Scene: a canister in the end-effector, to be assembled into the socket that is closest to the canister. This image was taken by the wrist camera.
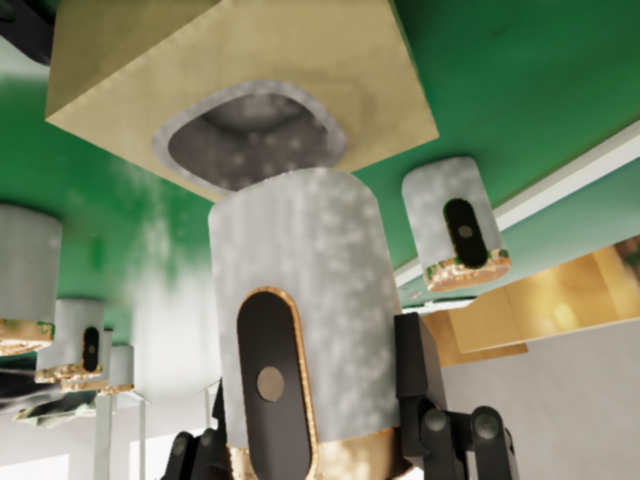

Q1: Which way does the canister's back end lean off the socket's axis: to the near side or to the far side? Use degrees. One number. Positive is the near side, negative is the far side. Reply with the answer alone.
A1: -4
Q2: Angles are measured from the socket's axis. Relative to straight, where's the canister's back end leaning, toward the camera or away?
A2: It's leaning away from the camera.
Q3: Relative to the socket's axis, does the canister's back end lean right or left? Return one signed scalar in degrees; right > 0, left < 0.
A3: 0
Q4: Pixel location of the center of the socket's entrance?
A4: [255, 151]
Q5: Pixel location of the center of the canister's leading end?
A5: [295, 206]
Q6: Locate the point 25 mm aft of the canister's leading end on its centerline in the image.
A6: [307, 282]
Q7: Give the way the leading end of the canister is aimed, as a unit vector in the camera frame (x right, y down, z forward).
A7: [-0.16, -0.94, 0.29]
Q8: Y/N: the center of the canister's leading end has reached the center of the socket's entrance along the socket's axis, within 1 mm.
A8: No
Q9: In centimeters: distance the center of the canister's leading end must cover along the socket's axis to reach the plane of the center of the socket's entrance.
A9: 2.21 cm
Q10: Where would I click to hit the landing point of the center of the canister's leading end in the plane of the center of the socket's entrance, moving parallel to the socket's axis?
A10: [286, 149]
